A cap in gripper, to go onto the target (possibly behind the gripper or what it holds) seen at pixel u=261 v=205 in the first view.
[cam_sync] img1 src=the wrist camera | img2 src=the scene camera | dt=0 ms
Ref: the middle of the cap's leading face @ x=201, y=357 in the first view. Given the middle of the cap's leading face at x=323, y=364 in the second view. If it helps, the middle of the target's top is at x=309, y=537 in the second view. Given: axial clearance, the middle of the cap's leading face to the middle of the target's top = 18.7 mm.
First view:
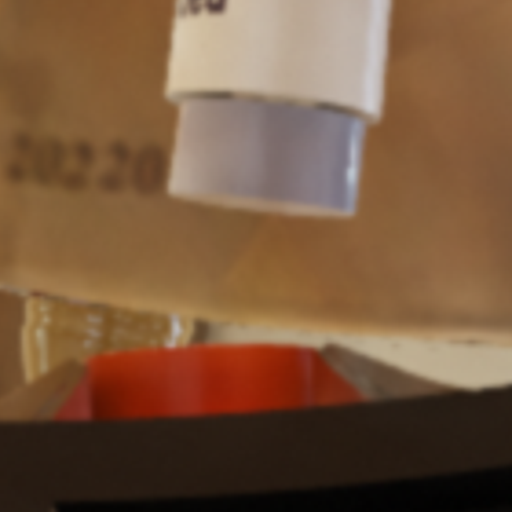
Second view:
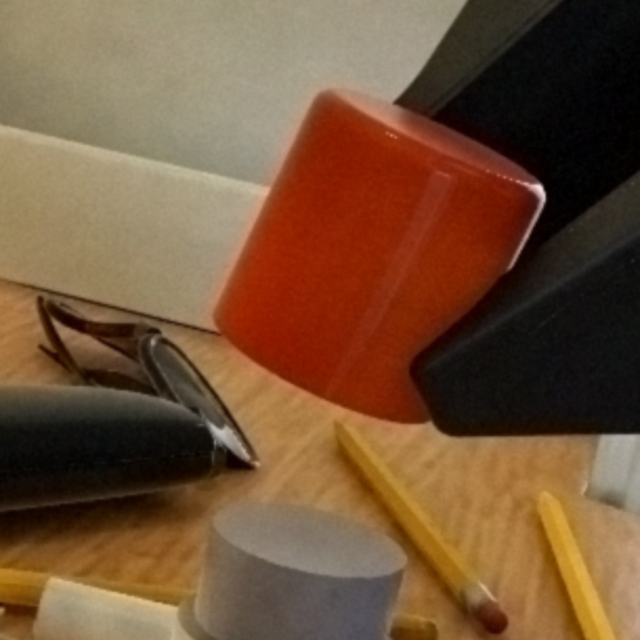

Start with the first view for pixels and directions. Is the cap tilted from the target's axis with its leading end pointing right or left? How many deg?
left, 10°

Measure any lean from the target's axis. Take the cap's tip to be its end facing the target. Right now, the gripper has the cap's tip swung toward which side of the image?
Left

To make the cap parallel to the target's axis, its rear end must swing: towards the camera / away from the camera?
away

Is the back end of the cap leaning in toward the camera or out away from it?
toward
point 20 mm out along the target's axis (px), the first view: x=237, y=372
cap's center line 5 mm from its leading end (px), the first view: x=202, y=399
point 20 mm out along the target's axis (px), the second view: x=347, y=365
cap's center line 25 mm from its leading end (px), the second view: x=423, y=155
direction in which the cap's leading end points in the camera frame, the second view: [-0.39, 0.86, 0.31]
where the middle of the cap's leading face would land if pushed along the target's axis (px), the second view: x=288, y=522
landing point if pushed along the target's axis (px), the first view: x=223, y=200

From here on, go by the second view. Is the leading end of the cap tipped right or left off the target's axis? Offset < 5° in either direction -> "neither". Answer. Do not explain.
left

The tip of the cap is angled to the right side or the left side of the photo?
It is angled to the left side.
